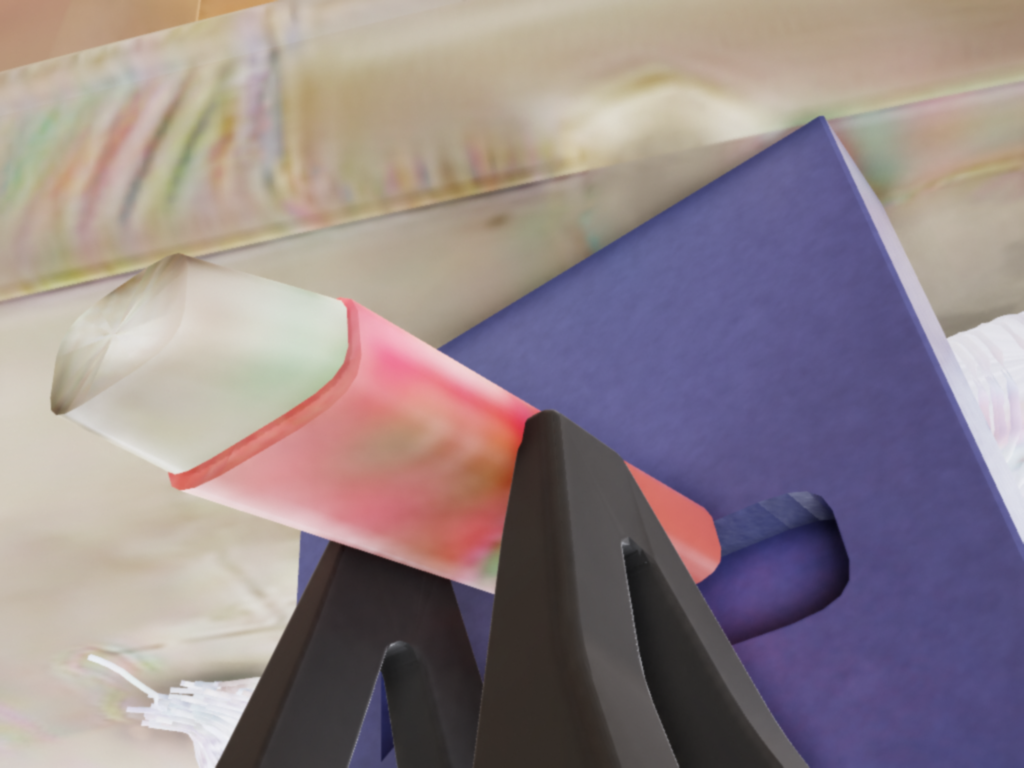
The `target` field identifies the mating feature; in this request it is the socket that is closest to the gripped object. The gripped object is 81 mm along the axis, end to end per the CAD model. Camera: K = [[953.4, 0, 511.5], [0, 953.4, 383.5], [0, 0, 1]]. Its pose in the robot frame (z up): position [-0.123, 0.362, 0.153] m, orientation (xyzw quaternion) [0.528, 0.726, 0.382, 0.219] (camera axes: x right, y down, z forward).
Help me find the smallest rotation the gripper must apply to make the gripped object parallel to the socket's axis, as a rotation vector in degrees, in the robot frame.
[5, -3, 1]

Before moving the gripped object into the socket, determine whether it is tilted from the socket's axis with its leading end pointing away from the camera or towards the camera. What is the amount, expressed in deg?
Away, 5°

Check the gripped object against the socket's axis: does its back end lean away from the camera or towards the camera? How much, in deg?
Towards, 5°

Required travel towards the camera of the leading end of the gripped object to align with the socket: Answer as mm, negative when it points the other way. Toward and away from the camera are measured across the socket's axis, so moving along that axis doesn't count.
11.8

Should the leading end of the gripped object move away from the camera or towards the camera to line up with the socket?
Towards

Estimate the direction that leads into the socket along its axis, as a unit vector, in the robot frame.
[0.52, 0.86, 0.00]

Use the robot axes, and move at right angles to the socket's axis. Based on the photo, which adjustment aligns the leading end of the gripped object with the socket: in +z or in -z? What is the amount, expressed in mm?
+z, 5.2 mm

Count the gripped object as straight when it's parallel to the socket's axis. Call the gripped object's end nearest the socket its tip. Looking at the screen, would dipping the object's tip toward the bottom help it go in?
Yes
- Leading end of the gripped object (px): (637, 565)
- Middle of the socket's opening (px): (732, 577)
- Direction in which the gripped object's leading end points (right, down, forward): [0.59, 0.36, 0.72]
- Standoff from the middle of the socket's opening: 3.2 mm
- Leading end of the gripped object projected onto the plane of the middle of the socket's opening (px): (649, 572)
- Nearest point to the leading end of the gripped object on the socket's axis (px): (720, 569)
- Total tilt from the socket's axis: 6°
